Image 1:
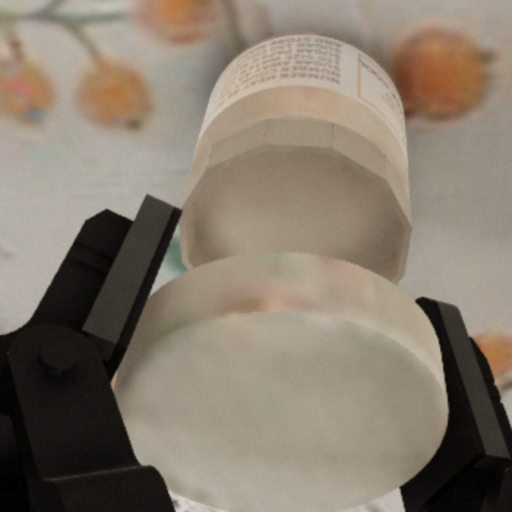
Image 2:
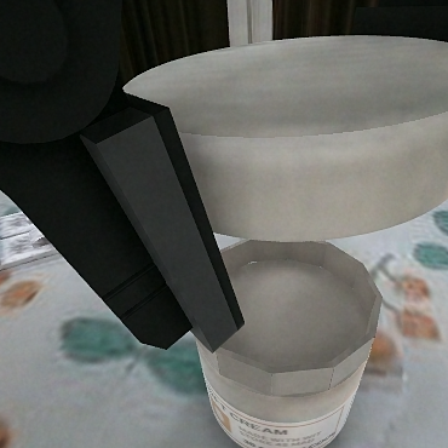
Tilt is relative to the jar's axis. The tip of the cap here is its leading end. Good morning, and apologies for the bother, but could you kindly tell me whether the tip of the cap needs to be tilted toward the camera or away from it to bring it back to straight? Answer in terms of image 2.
Toward
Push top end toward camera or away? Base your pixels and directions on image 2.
away
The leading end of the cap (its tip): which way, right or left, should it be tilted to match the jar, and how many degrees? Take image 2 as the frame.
Left, 2°
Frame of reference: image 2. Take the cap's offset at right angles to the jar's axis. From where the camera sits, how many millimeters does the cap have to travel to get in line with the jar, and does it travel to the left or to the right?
0.6 mm, to the left
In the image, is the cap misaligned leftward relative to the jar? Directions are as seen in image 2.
No
